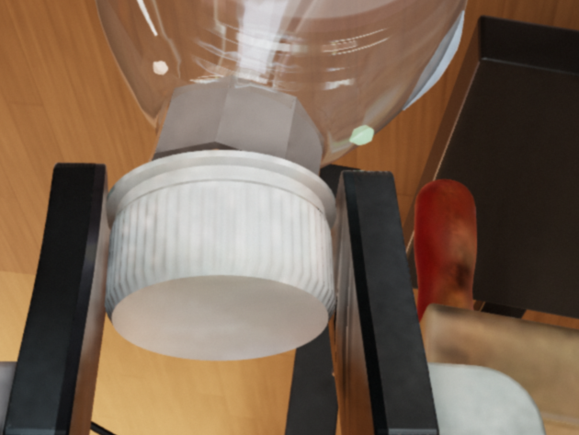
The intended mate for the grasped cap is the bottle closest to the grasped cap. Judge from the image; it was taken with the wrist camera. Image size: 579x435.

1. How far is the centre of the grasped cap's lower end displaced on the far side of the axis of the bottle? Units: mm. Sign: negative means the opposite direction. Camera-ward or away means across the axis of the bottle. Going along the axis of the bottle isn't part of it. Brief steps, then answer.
Leading end at (221, 210), bottle at (225, 197)
Gap along the axis ≈ 4.1 mm
Pushed straight on, it lands at (226, 185)
Its miss has a component of 11.9 px towards the camera
Scale that way ≈ 4.13 px/mm
Offset = 11.9 / 4.13 = 2.9 mm
Final answer: -2.9
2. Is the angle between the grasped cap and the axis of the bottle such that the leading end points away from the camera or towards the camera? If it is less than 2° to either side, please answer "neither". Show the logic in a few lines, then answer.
If it were straight, the grasped cap would be seen about 57° from end-on
It's seen about 61° from end-on
Its back end leans 61 - 57 = 4° away from the camera, so its leading end points towards the camera
Final answer: towards
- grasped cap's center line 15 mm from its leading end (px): (220, 317)
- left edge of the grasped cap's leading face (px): (105, 203)
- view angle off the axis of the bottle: 56°
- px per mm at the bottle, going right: 7.2
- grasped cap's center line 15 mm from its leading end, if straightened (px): (197, 310)
